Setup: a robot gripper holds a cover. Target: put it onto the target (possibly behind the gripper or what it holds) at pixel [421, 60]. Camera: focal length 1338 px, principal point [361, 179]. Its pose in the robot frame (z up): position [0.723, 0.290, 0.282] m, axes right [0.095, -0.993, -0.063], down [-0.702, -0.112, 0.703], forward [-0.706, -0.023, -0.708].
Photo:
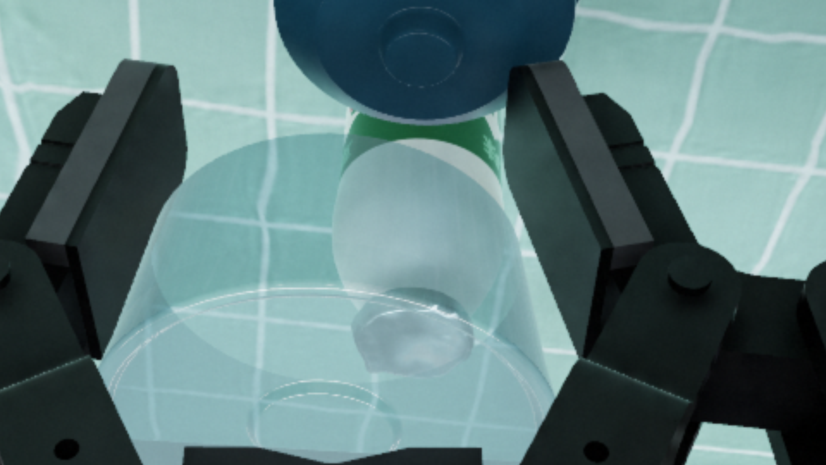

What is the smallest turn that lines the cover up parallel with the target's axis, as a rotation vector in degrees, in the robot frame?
[-1, -1, 0]
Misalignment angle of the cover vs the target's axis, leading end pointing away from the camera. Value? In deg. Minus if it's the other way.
1
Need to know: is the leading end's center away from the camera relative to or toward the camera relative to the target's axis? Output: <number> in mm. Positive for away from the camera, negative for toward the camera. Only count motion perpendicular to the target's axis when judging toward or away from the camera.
13
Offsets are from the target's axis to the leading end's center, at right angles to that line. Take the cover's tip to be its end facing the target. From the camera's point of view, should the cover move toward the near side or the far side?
Toward the near side.
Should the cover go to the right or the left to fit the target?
It should go to the right.
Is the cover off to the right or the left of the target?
It's off to the left.
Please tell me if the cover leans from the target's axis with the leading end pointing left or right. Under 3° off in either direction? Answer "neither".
neither
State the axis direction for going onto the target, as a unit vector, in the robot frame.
[0.00, 0.00, -1.00]
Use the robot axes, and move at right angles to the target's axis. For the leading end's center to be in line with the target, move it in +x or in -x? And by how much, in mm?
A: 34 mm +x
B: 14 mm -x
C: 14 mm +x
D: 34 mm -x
C
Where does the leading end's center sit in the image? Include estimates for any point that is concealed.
[336, 270]
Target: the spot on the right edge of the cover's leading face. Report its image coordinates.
[521, 281]
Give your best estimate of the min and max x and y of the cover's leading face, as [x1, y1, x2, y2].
[149, 132, 522, 383]
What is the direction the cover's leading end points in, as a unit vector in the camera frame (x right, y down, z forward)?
[0.04, -0.70, 0.72]
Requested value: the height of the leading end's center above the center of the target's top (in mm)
27 mm
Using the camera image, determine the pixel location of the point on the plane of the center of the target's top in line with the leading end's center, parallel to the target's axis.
[350, 127]
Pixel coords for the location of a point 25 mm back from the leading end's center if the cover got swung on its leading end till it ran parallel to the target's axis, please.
[319, 432]
